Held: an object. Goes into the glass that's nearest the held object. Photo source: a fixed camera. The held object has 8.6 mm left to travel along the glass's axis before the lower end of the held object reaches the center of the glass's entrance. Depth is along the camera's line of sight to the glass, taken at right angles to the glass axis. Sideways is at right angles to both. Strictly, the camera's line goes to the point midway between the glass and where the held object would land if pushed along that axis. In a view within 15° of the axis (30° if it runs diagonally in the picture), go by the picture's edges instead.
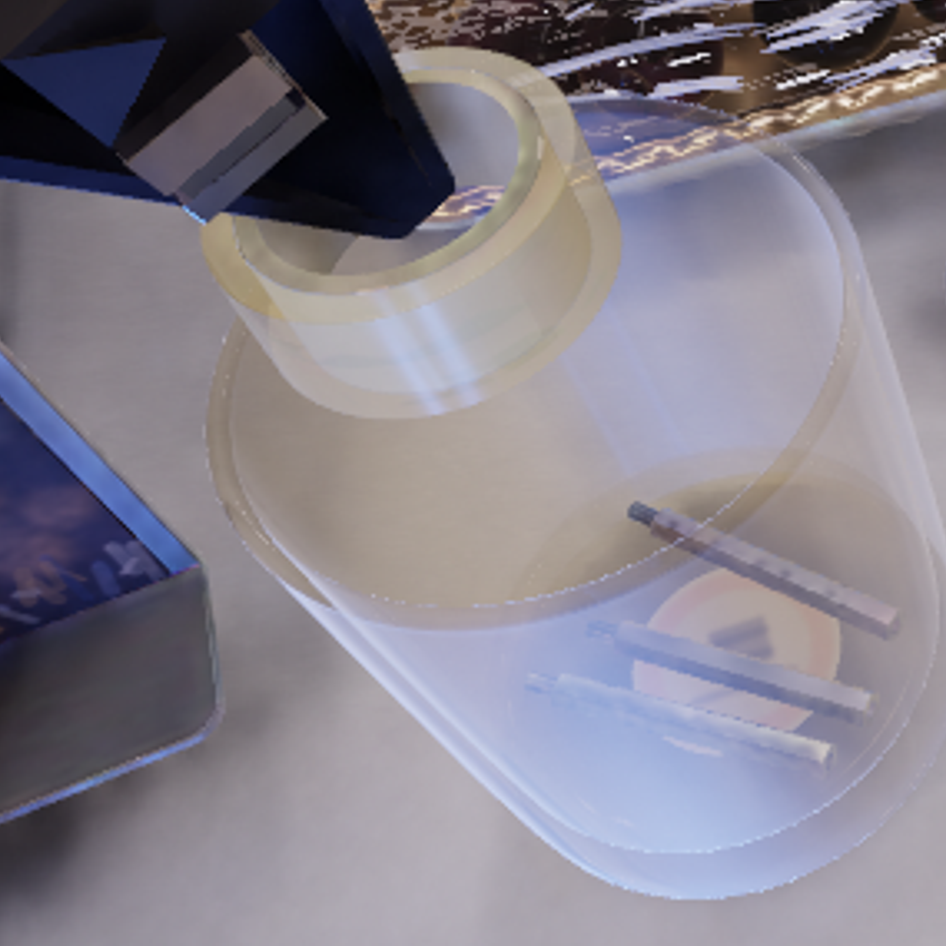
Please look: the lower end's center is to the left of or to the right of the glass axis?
left
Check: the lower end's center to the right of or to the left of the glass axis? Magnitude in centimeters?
0.6 cm left
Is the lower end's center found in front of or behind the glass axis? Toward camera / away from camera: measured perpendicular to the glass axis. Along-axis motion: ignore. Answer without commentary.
behind
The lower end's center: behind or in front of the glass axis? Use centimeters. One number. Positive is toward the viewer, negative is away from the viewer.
-0.6
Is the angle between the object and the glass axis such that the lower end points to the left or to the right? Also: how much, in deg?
1° left
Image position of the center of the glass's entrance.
(537, 331)
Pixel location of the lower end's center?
(446, 277)
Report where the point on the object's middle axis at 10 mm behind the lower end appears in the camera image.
(413, 219)
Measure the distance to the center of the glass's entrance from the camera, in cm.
23.5 cm
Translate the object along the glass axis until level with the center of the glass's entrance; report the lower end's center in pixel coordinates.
(474, 322)
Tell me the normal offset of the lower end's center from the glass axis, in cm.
0.9
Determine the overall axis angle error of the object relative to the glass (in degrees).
1
